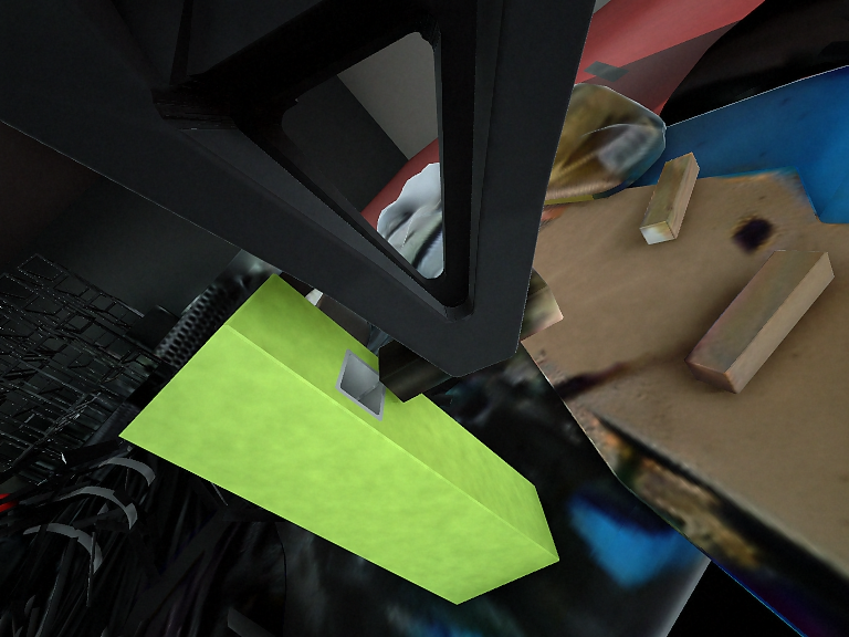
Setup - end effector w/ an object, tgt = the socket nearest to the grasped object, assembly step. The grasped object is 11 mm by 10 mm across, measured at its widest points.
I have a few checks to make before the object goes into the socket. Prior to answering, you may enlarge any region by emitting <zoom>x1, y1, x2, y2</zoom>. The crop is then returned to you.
<zoom>310, 320, 450, 460</zoom>
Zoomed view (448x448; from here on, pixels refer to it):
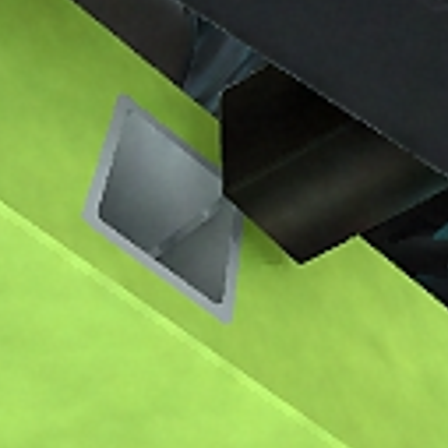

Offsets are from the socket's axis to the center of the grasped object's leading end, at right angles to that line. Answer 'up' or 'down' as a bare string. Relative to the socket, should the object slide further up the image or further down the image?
up

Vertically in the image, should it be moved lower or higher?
Higher

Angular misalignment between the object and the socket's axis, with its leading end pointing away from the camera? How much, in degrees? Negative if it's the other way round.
-6

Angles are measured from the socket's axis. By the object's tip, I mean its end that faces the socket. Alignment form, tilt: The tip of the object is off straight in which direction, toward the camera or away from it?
The tip is off straight by 6° toward the camera.

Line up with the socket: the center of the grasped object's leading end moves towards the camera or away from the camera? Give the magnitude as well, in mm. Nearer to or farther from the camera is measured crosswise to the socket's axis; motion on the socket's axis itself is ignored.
towards, 5.4 mm

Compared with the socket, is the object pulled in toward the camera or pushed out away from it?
Pushed out

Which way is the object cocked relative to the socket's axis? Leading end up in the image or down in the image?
up

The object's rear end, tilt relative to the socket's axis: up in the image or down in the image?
down

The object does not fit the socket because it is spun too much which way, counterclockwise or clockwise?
counterclockwise

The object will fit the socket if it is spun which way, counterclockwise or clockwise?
clockwise

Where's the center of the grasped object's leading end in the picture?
(256, 179)

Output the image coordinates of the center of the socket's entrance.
(173, 203)

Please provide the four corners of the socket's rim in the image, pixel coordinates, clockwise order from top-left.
(127, 106), (236, 192), (222, 309), (95, 216)

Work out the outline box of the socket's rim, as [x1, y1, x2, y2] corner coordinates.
[95, 106, 236, 309]

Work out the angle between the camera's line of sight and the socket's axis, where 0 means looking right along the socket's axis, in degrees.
57 degrees

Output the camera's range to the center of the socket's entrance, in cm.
7.9 cm

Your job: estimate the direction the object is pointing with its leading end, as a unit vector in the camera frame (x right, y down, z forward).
[-0.84, 0.49, 0.22]

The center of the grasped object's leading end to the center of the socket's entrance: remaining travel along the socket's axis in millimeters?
3.5 mm

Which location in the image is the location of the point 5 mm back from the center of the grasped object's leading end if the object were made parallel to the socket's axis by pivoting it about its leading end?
(305, 142)

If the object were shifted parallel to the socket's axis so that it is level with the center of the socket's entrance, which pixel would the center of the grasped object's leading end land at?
(223, 204)
